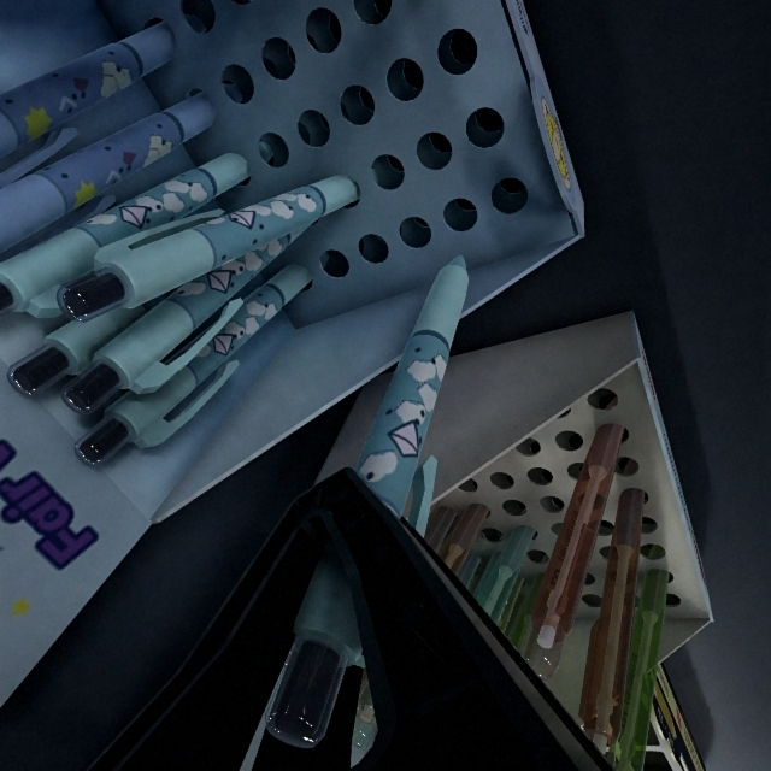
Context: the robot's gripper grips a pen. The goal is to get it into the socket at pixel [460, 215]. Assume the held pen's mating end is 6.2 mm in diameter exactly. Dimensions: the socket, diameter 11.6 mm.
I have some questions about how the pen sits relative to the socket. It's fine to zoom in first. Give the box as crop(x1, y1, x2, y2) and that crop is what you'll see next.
crop(380, 150, 540, 310)
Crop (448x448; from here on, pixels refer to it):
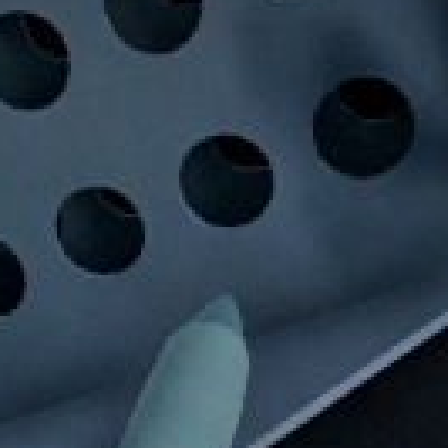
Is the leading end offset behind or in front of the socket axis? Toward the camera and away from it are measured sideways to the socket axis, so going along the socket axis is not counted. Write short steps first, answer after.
Leading end at x=226, y=304, socket at x=225, y=183
Gap along the axis ≈ 18.3 mm
Pushed straight in, it lands at x=249, y=240
Its miss has a component of 45.2 px away from the viewer
Scale that way ≈ 8.06 px/mm
Offset = 45.2 / 8.06 = 5.6 mm
=> behind
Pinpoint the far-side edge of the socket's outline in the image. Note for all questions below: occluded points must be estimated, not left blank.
x=208, y=227
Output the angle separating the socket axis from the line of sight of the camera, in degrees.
22
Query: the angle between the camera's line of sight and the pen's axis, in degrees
27
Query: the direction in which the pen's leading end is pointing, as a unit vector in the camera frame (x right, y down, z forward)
[0.26, -0.61, 0.75]
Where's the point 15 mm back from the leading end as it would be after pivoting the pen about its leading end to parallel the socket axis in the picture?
x=204, y=364
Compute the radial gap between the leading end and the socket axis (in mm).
7.6
